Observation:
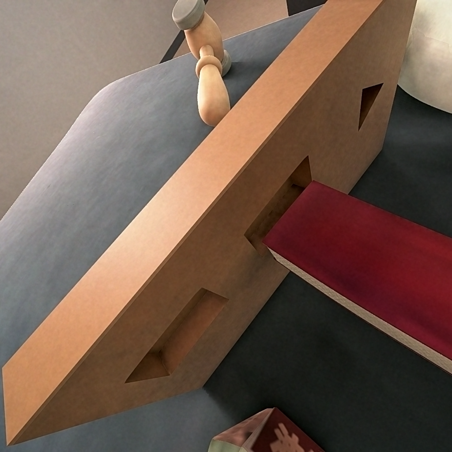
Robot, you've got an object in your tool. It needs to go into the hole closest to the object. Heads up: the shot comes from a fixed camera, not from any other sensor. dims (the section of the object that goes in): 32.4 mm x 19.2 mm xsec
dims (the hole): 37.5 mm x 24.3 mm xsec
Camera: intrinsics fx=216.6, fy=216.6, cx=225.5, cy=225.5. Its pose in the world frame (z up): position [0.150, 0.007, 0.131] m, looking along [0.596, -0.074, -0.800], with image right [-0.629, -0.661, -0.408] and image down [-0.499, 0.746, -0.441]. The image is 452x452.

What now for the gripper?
Tilt the object's tail end 4° to the far side, pivoting on its leading end. Move the object 0.24 cm toward the top of the picture and 0.83 cm to the near side. Then slide it straight in.

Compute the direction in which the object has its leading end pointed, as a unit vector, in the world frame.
[1.00, 0.04, -0.07]

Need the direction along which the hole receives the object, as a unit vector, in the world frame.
[1.00, 0.05, 0.00]

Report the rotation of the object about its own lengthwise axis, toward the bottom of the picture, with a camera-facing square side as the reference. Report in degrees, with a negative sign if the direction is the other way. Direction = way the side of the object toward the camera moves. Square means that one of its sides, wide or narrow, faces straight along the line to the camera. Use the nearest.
-20

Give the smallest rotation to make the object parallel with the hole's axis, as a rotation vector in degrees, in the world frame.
[0, -4, 1]

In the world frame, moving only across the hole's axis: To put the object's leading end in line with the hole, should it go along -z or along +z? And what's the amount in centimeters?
+z, 0.86 cm

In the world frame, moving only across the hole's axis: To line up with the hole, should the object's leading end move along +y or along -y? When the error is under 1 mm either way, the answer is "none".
none

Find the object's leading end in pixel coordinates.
(292,221)

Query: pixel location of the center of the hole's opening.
(283,209)

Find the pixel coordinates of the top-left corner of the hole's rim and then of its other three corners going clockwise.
(308,153), (313,191), (262,257), (242,234)

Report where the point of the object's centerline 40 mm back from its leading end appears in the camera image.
(401,278)

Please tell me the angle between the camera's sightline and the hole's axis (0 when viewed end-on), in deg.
64°

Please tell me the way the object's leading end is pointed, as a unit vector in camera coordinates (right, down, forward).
[-0.62, -0.44, 0.64]

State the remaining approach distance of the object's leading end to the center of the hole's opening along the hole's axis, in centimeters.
0.22 cm

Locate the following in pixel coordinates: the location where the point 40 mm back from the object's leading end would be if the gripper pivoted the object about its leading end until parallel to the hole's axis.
(401,279)

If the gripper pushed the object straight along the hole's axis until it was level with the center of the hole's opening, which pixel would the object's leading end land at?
(287,219)

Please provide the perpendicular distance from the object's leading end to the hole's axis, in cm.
0.87 cm
